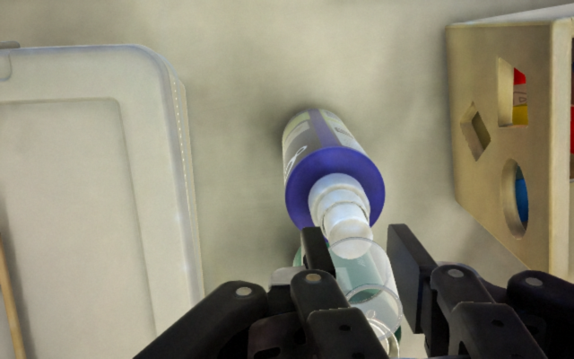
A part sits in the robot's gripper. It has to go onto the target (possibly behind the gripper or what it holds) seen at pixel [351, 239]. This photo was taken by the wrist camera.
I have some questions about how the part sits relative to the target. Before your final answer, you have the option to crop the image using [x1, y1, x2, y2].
[280, 189, 450, 359]
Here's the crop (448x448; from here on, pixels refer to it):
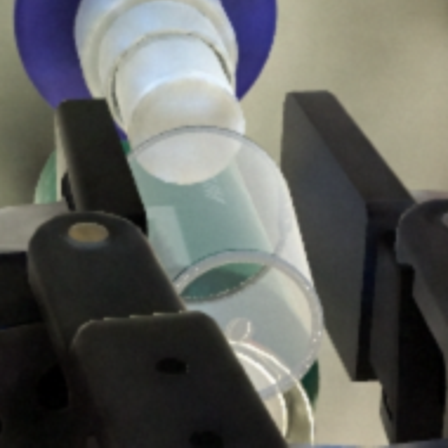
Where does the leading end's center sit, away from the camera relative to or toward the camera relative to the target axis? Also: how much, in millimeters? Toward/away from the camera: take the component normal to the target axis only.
away, 2 mm
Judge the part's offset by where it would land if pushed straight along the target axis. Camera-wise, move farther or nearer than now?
Nearer
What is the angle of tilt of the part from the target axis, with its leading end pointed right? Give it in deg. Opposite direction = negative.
-1
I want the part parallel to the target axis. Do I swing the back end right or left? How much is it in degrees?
left, 1°
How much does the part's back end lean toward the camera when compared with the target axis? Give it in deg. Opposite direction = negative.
+4
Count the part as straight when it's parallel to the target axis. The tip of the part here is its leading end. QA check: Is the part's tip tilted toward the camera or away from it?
The tip is tilted 4° away from the camera.
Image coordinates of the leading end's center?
[195, 214]
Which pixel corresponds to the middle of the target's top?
[187, 132]
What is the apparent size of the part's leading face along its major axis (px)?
192 px
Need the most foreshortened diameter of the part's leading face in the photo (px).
177 px
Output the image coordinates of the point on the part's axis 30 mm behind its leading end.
[237, 324]
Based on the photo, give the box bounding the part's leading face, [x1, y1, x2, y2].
[100, 123, 290, 302]
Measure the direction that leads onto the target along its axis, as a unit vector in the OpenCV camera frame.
[-0.02, -0.29, 0.96]
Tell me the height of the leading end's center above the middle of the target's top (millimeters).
20 mm
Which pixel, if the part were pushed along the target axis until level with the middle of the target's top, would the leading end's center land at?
[174, 151]
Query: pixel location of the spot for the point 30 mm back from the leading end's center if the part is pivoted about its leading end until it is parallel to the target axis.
[237, 341]
